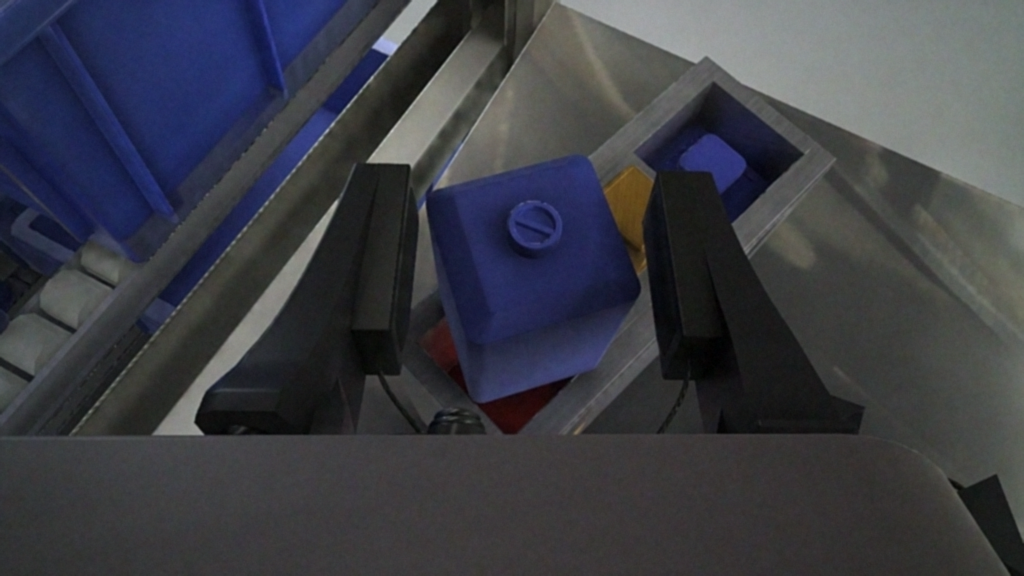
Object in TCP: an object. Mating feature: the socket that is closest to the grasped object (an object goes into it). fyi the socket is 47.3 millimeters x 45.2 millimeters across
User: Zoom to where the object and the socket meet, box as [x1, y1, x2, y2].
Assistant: [320, 156, 740, 576]
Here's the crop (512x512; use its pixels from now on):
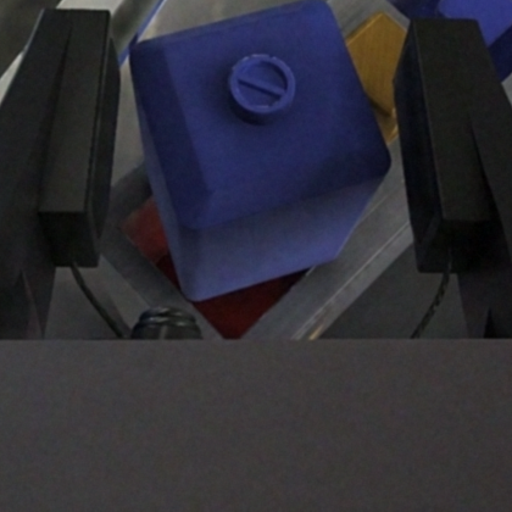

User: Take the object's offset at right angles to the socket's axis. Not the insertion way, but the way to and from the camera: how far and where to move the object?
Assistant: 4.8 mm closer to the camera

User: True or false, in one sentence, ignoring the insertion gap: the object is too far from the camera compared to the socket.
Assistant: True, it is too far from the camera.

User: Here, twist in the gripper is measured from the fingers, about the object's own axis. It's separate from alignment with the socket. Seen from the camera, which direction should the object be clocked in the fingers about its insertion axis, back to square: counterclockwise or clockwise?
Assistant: clockwise

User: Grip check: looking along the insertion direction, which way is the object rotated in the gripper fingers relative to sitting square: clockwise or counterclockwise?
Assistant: Counterclockwise

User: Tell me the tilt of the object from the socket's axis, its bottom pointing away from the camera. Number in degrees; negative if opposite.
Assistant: 0

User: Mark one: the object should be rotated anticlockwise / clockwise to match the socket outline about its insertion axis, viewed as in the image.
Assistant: anticlockwise

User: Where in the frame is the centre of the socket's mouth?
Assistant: (236, 227)

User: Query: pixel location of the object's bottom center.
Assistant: (241, 208)

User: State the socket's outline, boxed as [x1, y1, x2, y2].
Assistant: [117, 118, 353, 346]

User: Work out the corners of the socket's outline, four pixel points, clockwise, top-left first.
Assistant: (117, 226), (240, 118), (353, 227), (231, 346)

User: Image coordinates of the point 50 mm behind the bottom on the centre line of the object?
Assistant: (252, 139)

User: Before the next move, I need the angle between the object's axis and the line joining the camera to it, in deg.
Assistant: 18 degrees

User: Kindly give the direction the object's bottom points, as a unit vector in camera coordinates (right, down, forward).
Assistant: [-0.04, 0.36, 0.93]

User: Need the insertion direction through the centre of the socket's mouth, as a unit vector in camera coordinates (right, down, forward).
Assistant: [-0.03, 0.35, 0.94]

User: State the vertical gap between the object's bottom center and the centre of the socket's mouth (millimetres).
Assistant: 2.4 mm

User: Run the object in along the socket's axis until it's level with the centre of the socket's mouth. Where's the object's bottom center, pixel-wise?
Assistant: (241, 211)

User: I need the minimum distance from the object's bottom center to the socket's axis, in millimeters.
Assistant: 4.9 mm
